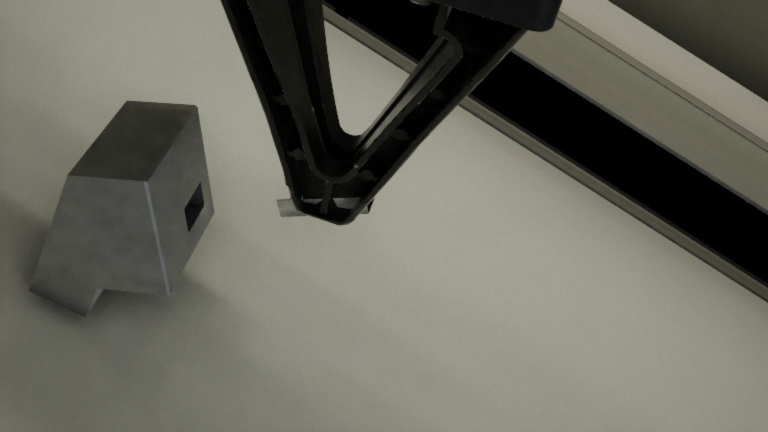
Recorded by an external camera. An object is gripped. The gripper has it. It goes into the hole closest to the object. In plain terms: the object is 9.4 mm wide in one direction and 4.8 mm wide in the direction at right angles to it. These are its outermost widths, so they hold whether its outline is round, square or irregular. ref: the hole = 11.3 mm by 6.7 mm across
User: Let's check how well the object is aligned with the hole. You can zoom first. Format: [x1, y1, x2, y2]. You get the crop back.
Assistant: [140, 100, 310, 270]
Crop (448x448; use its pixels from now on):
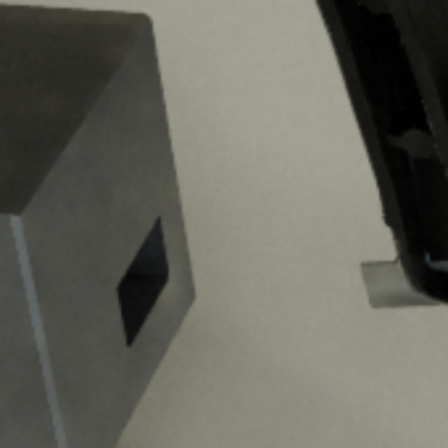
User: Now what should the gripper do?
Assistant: Tilt the object's back end 6 deg down in the image and 5 deg farther from the camera, pivoting on its leading end. Move the object 4 mm down in the image and 6 mm closer to the camera. Then push it straight in.
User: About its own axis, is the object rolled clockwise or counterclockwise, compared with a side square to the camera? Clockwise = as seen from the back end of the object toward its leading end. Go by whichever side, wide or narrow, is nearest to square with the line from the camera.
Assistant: counterclockwise
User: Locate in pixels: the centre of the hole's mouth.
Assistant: (144, 282)
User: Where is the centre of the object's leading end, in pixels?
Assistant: (380, 259)
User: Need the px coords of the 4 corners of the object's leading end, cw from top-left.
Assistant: (388, 208), (400, 253), (371, 311), (359, 265)
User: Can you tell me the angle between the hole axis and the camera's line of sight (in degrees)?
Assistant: 70
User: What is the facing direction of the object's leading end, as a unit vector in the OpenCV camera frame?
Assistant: [-0.97, 0.03, 0.25]
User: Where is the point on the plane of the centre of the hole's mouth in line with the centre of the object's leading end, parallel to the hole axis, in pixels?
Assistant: (170, 242)
